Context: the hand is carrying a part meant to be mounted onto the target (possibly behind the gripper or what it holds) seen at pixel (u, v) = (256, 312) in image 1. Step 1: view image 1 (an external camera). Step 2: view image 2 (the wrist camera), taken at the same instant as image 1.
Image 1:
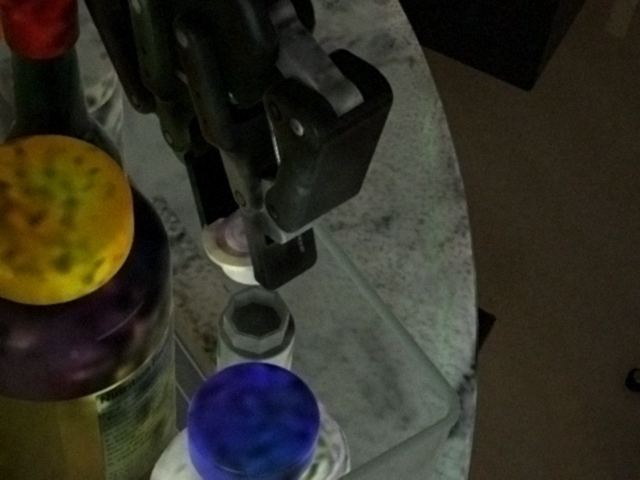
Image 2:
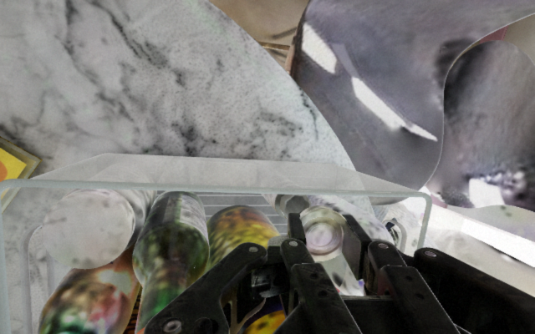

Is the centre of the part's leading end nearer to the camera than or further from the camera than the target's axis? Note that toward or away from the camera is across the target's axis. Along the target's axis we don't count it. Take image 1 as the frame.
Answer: further
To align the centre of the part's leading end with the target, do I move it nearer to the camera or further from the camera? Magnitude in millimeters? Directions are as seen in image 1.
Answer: nearer, 1.0 mm
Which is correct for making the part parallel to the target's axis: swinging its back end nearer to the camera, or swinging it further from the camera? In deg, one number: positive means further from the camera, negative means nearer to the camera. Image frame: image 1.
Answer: -6.7
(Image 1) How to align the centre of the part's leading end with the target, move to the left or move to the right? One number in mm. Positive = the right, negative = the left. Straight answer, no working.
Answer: -0.2
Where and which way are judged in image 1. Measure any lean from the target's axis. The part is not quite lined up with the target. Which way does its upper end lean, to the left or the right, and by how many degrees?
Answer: To the left, 16.0°
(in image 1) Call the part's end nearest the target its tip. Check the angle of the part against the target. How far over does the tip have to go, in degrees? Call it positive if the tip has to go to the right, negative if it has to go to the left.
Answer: -16.0°
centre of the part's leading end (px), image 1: (261, 253)
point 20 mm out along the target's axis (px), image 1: (259, 281)
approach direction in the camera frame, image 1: [-0.08, 0.58, 0.81]
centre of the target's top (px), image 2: (297, 207)
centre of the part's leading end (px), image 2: (317, 225)
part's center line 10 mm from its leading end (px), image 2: (320, 234)
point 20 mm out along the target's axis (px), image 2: (308, 217)
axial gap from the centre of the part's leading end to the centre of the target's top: 35.6 mm
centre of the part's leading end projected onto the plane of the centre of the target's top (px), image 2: (296, 206)
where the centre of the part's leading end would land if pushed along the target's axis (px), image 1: (257, 309)
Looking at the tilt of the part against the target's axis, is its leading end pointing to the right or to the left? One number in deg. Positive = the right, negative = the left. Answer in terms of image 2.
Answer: 15.4
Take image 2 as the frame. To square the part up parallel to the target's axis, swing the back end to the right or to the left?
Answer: right
